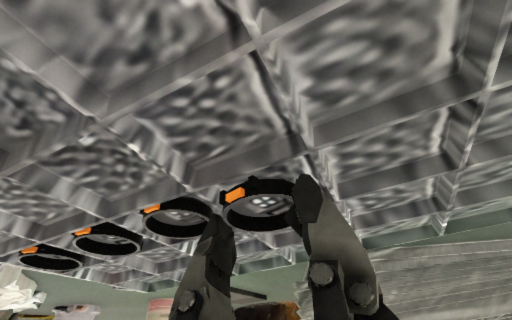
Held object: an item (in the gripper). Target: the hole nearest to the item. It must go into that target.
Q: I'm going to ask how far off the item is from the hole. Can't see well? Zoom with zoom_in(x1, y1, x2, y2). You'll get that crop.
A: zoom_in(110, 60, 350, 300)
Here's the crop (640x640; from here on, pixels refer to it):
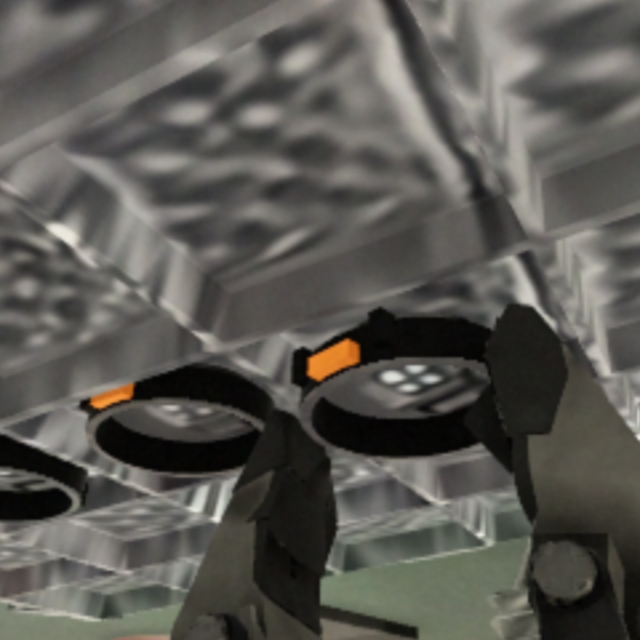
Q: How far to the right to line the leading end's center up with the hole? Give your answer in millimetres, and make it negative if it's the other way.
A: 3.7
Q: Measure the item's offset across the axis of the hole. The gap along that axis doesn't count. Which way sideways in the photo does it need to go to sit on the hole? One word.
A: right
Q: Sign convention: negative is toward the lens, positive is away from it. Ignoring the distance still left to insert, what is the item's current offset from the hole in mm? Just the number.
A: -5.6
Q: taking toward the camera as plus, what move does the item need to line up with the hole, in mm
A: -5.6 mm
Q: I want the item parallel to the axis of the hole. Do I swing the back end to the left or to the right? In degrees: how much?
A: 0°
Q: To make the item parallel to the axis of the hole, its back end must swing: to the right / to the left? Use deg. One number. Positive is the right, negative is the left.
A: 0
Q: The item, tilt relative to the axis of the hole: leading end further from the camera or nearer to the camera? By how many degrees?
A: Nearer, 1°
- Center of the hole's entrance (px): (427, 363)
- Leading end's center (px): (410, 365)
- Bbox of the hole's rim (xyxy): [232, 247, 598, 440]
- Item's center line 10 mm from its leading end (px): (413, 408)
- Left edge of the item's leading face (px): (309, 374)
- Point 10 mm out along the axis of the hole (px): (431, 403)
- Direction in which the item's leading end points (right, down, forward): [-0.05, -0.78, 0.62]
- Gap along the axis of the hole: 3.4 mm
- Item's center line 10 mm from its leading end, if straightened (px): (414, 408)
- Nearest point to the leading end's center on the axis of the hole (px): (428, 377)
